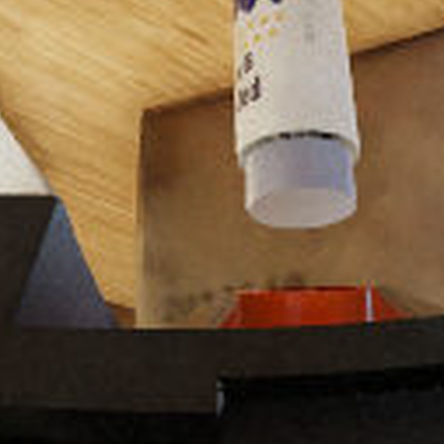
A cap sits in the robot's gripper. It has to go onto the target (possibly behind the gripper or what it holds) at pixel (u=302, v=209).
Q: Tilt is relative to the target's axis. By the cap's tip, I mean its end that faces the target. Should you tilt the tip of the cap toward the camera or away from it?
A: away
